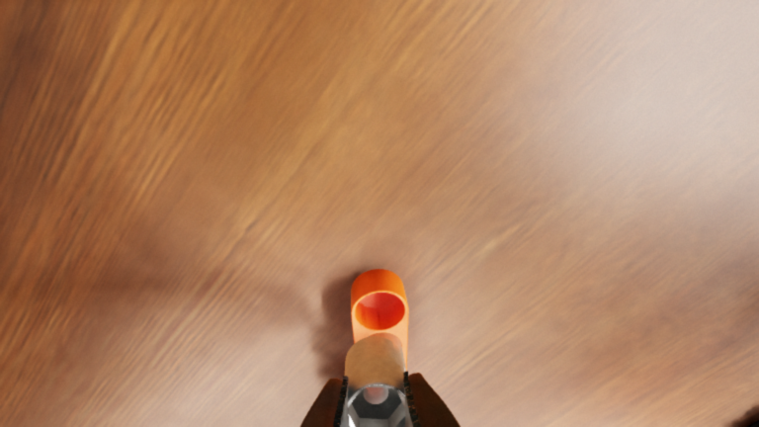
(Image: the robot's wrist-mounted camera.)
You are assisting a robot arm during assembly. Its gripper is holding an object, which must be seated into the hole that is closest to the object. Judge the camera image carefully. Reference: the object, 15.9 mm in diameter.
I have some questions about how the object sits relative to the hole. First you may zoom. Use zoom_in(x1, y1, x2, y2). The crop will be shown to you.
zoom_in(280, 217, 490, 427)
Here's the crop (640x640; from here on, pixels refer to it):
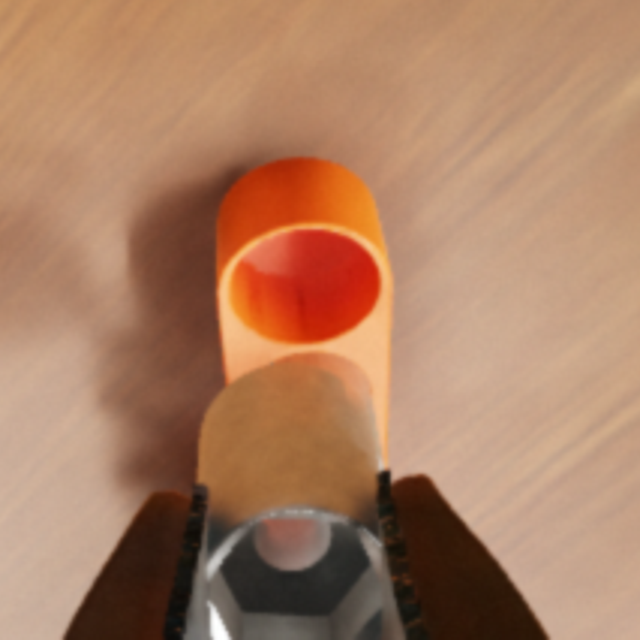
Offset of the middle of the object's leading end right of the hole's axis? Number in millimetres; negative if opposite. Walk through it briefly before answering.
Leading end at (286,439), hole at (304,288)
Gap along the axis ≈ 19.3 mm
Pushed straight in, it lands at (274,289)
Its miss has a component of 29.8 px left
Scale that way ≈ 9.47 px/mm
Offset = 29.8 / 9.47 = 3.1 mm
Final answer: -3.1
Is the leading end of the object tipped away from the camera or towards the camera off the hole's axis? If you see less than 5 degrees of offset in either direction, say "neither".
Away
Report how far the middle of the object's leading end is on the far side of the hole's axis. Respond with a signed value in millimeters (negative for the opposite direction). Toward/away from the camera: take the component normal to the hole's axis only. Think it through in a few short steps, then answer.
Leading end at (286,439), hole at (304,288)
Gap along the axis ≈ 19.3 mm
Pushed straight in, it lands at (274,289)
Its miss has a component of 2.1 px towards the camera
Scale that way ≈ 7.11 px/mm
Offset = 2.1 / 7.11 = 0.3 mm
Final answer: -0.3
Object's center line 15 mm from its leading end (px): (294,547)
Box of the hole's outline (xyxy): [229, 230, 379, 343]
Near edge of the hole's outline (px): (299,229)
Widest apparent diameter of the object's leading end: 173 px
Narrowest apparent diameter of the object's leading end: 156 px
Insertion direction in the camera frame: [-0.08, -0.49, 0.87]
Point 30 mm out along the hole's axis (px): (332,542)
